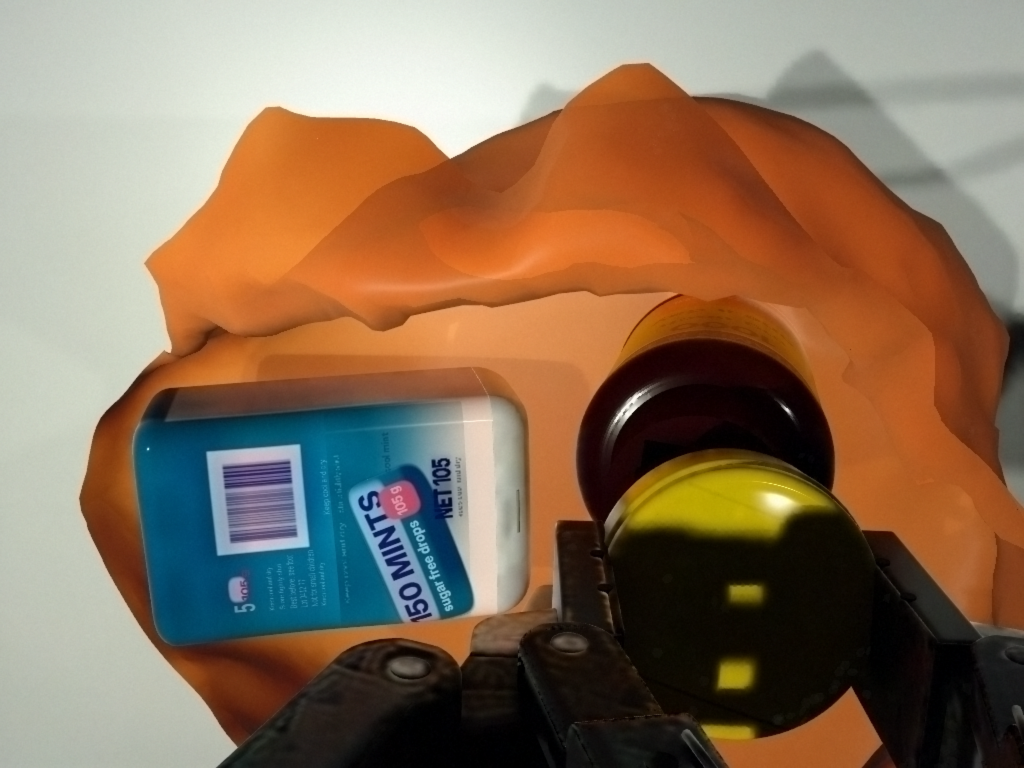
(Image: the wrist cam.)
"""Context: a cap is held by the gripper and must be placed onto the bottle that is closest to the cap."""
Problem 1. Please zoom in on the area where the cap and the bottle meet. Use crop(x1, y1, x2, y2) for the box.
crop(550, 328, 990, 768)
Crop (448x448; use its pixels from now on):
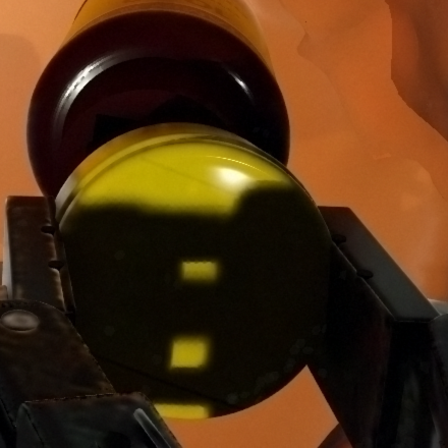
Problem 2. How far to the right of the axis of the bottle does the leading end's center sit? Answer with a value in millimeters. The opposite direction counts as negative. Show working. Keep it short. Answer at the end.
Leading end at (176, 252), bottle at (149, 182)
Gap along the axis ≈ 22.1 mm
Pushed straight on, it lands at (178, 202)
Its miss has a component of 31.2 px to the right
Scale that way ≈ 6.0 px/mm
Offset = 31.2 / 6.0 = 5.2 mm
Final answer: +5.2
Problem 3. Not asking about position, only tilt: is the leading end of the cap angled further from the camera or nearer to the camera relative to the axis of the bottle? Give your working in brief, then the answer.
Leading end at (176, 252)
10 mm back along its center line: (188, 274)
If it were straight, that would be at (174, 279)
The difference has a component of 6.2 px nearer to the camera
At about 6.57 px/mm, that's 6.2 / 6.57 = 0.9 mm
Its tail end leans asin(0.9 / 10) = 5° that way, so its leading end points further from the camera
Final answer: further
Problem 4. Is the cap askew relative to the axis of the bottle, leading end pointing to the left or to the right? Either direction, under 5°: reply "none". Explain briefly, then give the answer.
Leading end at (176, 252)
10 mm back along its center line: (188, 274)
If it were straight, that would be at (174, 279)
The difference has a component of 13.0 px to the right
At about 7.22 px/mm, that's 13.0 / 7.22 = 1.8 mm
Its tail end leans asin(1.8 / 10) = 10° that way, so its leading end points to the left
Final answer: left
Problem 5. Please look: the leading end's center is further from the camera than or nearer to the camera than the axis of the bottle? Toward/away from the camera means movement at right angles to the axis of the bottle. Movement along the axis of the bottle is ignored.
further
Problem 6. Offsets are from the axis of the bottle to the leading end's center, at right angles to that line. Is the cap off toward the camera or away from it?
away
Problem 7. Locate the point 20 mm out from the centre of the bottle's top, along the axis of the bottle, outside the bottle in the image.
(143, 225)
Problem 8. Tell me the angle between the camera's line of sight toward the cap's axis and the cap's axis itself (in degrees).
20°
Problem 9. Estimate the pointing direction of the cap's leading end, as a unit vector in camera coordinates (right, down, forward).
[0.02, -0.14, 0.99]
